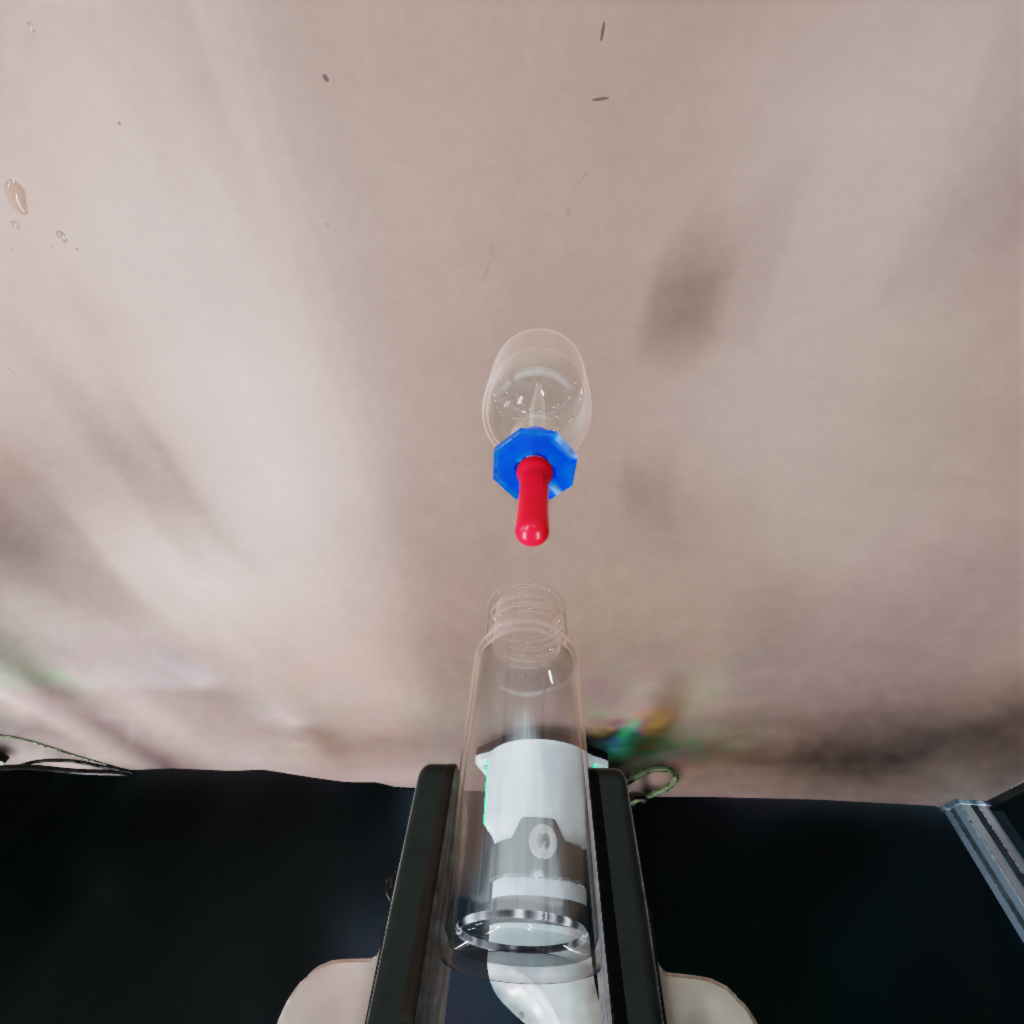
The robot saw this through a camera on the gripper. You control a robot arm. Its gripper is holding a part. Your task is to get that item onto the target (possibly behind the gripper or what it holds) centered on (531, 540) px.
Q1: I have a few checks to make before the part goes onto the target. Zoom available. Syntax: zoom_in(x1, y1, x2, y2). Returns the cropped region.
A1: zoom_in(380, 470, 670, 760)
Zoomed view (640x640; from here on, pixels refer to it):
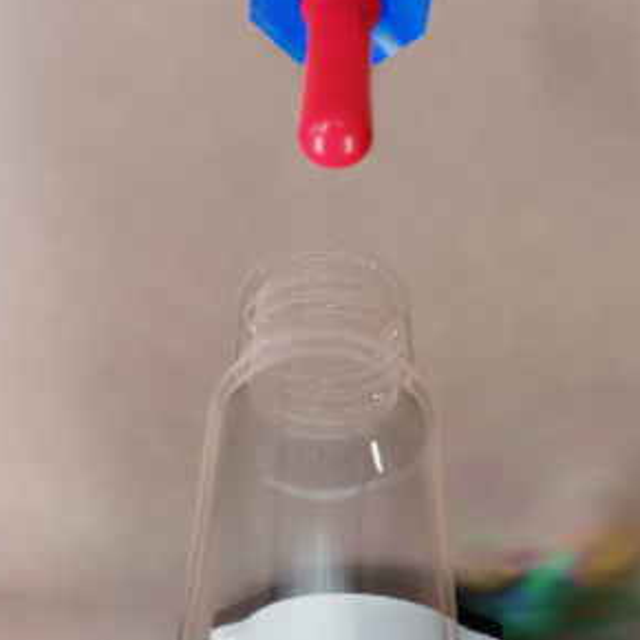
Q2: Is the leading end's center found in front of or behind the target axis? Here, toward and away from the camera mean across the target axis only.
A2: in front
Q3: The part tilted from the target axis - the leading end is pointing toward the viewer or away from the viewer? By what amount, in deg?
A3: 7° away
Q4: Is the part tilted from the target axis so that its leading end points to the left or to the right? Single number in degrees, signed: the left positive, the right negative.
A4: 1
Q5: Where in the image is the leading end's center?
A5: (324, 304)
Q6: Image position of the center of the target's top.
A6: (334, 155)
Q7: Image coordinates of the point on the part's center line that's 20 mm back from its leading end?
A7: (322, 432)
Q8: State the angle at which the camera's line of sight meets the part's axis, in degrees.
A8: 47
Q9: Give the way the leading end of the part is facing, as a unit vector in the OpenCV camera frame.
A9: [0.04, -0.56, 0.83]
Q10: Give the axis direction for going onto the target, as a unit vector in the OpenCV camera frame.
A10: [0.07, -0.65, 0.75]
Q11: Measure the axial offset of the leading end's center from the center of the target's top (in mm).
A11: 34
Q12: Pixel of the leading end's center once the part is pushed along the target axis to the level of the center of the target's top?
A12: (333, 128)
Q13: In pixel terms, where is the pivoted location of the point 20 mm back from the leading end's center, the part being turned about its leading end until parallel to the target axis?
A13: (317, 443)
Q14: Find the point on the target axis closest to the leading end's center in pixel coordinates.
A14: (326, 331)
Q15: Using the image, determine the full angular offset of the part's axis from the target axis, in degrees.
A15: 7
